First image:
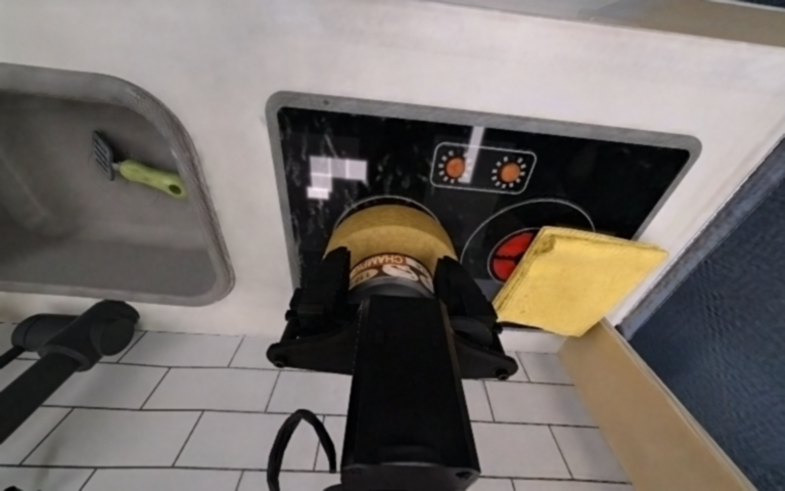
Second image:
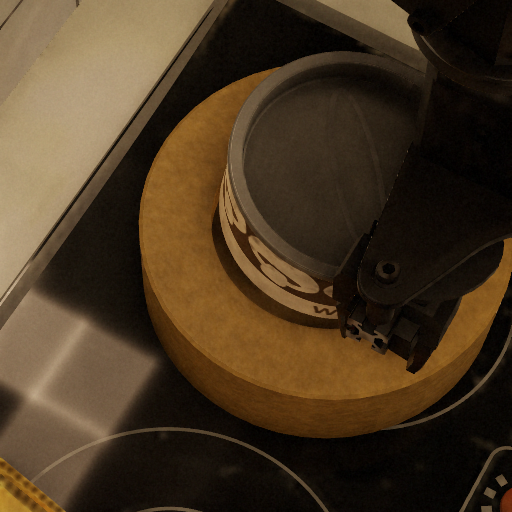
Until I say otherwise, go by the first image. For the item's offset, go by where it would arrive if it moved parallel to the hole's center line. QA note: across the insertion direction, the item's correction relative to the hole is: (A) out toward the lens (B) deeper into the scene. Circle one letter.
B
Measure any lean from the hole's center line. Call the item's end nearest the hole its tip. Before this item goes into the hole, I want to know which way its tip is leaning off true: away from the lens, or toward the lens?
Away from the lens
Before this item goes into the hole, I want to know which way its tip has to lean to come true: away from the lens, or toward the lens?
Toward the lens
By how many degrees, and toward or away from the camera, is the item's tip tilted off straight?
7 degrees, away from the camera.
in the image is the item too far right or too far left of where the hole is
too far left
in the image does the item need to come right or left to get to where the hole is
right
